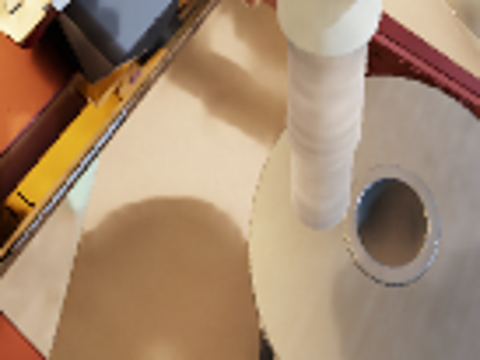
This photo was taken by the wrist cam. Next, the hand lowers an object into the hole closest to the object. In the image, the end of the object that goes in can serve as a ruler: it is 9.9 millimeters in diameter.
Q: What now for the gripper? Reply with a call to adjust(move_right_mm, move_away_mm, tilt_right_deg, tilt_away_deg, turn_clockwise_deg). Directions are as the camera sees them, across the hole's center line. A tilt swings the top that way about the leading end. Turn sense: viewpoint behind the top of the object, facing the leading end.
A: adjust(13.3, 6.1, 0, -7, 0)
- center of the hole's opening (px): [391, 220]
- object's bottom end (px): [320, 200]
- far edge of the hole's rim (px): [393, 178]
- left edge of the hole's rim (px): [356, 214]
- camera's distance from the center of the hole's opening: 15.8 cm
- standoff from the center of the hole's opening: 19.2 mm
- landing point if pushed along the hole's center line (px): [319, 248]
